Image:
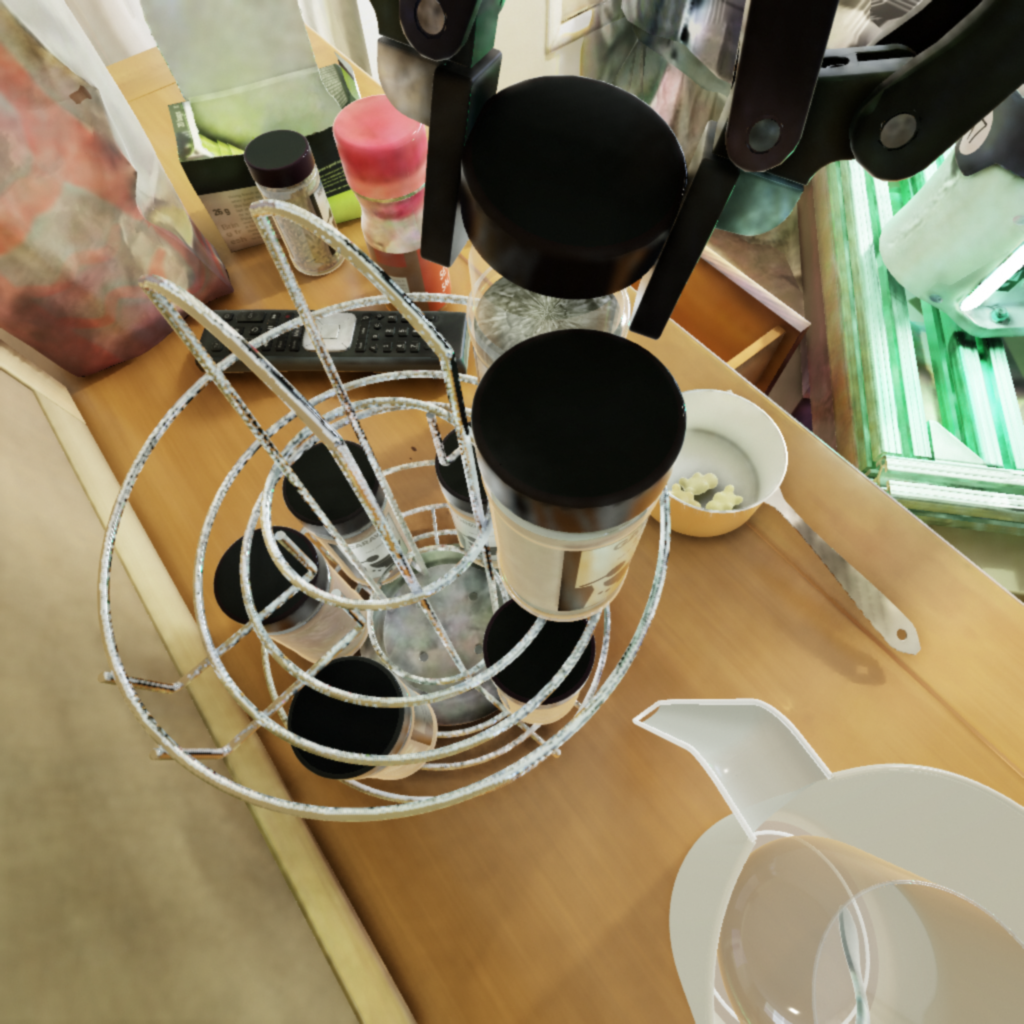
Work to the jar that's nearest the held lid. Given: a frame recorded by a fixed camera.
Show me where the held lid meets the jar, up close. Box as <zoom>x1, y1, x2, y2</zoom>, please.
<zoom>370, 80, 800, 510</zoom>
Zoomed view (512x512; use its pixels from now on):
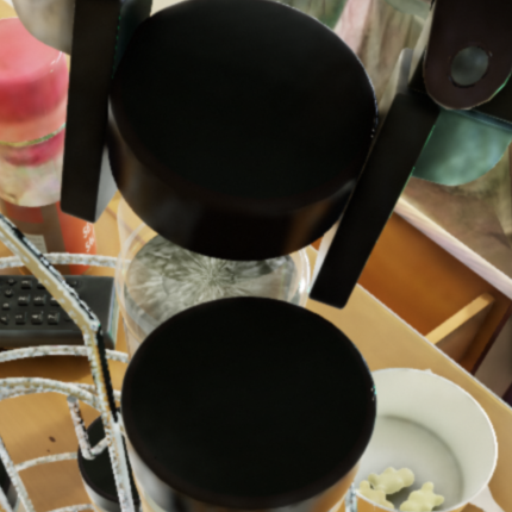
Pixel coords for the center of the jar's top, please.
(212, 265)
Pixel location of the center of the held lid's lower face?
(232, 155)
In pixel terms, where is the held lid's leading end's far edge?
(238, 60)
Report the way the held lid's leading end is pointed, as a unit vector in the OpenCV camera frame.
[-0.09, 0.28, 0.96]
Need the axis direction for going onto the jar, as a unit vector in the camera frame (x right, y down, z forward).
[0.04, 0.43, 0.90]
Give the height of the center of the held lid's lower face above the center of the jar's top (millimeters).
31 mm
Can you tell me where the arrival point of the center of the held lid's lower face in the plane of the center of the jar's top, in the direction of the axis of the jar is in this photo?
(225, 280)
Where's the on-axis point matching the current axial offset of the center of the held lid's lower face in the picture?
(215, 139)
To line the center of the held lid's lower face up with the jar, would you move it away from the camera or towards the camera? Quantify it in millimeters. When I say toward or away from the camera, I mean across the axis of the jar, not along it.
Away, 4 mm
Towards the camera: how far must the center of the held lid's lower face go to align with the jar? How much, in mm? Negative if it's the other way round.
-4
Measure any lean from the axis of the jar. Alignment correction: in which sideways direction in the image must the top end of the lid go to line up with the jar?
Left
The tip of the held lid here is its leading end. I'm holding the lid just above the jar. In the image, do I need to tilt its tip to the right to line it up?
Yes
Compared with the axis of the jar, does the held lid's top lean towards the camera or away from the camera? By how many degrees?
Towards, 8.4 degrees
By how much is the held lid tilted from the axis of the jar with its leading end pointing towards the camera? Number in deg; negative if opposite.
-8.4
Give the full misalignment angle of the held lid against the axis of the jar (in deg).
11.5 degrees
